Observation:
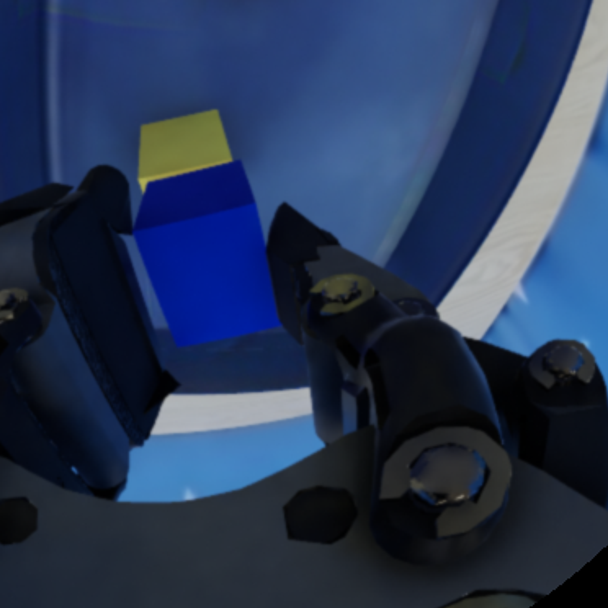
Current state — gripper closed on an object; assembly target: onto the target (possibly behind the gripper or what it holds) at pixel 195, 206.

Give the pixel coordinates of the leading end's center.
[208, 225]

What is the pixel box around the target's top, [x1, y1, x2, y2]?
[137, 158, 246, 246]

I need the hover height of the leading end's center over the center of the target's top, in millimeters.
6.6

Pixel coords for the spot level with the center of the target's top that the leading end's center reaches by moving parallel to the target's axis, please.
[206, 210]

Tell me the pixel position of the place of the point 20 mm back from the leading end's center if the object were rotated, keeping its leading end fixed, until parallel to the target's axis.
[216, 277]

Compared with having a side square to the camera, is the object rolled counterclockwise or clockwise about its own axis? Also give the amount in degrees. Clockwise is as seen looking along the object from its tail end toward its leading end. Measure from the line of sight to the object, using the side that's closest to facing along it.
10° counterclockwise

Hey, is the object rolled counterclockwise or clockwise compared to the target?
counterclockwise

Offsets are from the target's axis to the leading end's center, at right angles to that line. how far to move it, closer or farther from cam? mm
closer, 2.4 mm

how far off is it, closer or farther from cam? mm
farther, 2.4 mm

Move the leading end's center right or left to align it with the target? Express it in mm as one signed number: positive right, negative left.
-3.3

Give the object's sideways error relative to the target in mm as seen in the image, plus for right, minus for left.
+3.3 mm

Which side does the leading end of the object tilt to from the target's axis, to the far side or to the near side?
far side

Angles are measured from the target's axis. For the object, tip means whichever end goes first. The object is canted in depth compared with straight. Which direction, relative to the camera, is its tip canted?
Away from the camera

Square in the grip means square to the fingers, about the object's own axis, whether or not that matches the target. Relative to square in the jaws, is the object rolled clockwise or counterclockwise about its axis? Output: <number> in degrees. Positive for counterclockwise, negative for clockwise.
1
